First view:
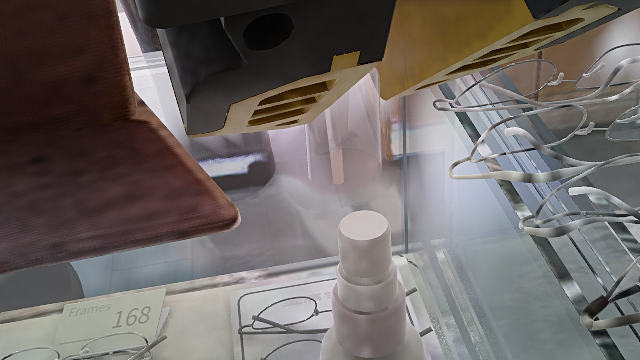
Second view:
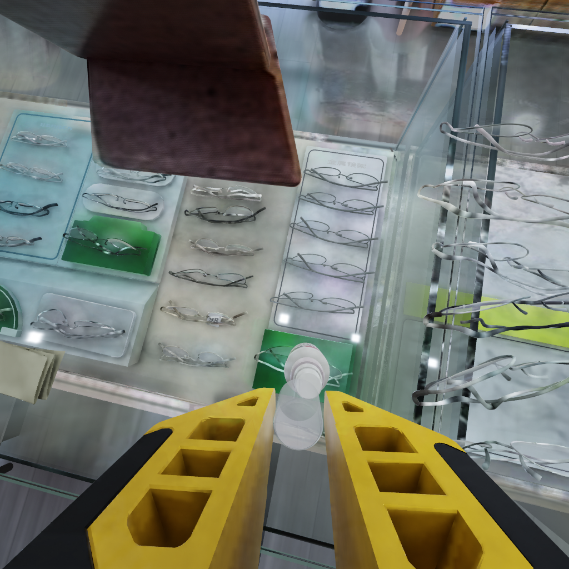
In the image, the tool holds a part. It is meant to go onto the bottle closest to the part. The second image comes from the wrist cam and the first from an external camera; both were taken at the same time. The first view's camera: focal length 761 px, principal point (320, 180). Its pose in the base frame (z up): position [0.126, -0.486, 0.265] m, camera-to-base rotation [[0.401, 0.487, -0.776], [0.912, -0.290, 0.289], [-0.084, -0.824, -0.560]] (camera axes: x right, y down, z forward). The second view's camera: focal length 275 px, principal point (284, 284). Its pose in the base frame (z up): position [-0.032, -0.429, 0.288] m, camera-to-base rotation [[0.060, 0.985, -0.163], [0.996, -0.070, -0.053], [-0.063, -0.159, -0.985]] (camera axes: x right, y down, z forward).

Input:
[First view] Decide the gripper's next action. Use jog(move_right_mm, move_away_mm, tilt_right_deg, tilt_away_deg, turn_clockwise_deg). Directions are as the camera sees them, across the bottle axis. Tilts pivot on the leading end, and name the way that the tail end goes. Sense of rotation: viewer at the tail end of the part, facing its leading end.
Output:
jog(3.3, 3.2, -1, 4, 0)
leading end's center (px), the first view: (344, 169)
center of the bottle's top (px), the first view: (363, 224)
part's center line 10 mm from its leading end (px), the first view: (342, 132)
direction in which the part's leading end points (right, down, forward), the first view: [0.06, 0.79, 0.61]
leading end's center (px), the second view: (298, 399)
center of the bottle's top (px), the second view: (308, 385)
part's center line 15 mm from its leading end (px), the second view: (298, 413)
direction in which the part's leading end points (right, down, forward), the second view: [0.06, 0.09, 0.99]
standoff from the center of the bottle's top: 18.2 mm
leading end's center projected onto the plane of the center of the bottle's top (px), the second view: (299, 389)
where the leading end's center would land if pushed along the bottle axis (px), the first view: (350, 234)

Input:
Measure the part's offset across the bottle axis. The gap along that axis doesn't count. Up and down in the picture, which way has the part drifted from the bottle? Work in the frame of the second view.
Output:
Down

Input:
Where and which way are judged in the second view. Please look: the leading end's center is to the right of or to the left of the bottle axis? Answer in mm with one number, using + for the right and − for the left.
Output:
-4.2
